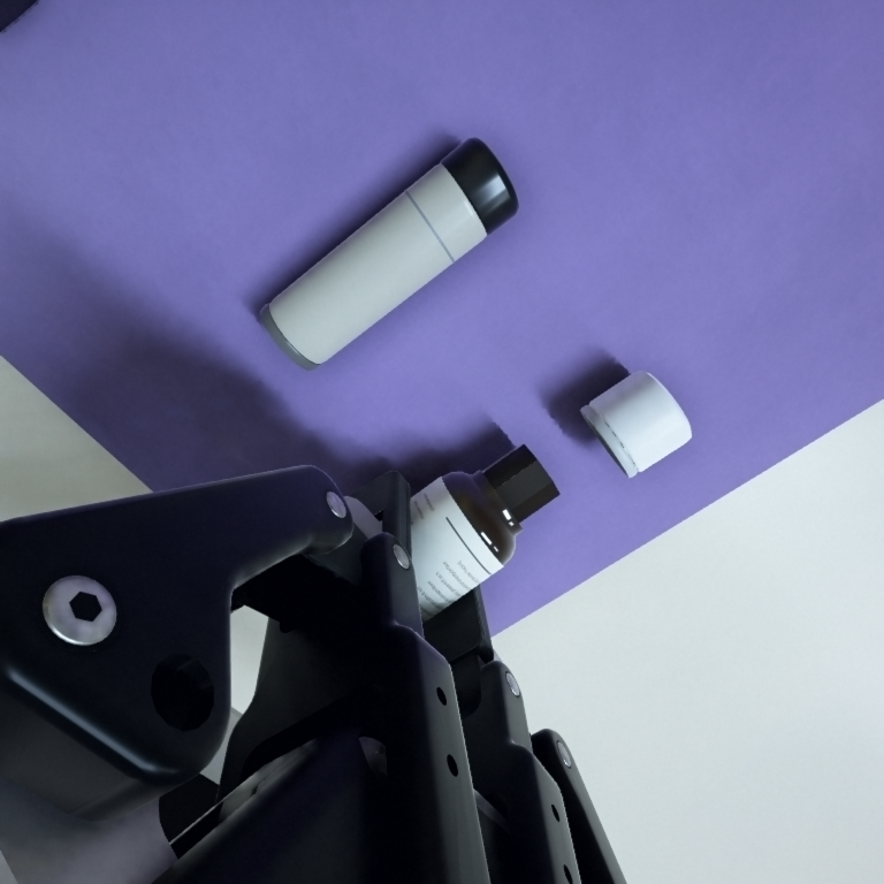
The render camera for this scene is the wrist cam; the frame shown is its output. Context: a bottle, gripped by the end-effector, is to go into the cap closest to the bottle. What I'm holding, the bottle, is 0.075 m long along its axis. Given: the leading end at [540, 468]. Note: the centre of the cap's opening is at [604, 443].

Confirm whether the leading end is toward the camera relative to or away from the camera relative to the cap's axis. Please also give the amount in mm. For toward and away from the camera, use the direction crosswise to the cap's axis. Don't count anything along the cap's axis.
Unclear from this view: somewhere between 9.0 mm toward and 12.0 mm away. I'd look again from closer, or from another side.
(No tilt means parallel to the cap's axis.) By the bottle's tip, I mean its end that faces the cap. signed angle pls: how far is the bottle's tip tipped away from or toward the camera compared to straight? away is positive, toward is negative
+9°
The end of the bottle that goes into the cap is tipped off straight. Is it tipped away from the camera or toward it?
away
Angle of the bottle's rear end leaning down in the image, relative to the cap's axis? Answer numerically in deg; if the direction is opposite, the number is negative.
2
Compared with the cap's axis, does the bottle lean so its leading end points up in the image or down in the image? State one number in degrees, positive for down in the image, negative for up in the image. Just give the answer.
-2
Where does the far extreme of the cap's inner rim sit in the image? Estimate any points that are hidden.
[602, 444]
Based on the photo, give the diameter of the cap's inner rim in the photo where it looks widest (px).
76
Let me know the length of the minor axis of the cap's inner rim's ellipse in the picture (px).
4
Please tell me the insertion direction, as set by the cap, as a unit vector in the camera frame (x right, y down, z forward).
[0.80, -0.57, -0.19]
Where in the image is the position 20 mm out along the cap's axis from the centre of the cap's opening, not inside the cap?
[538, 486]
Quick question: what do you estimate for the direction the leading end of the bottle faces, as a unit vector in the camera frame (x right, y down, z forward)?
[0.81, -0.58, -0.03]
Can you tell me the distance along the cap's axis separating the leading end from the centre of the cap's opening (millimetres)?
16.7
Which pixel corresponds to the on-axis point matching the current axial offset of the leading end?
[549, 479]
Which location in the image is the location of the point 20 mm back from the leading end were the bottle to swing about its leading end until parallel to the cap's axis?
[477, 509]
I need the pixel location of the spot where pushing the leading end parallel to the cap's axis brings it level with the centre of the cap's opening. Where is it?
[596, 431]
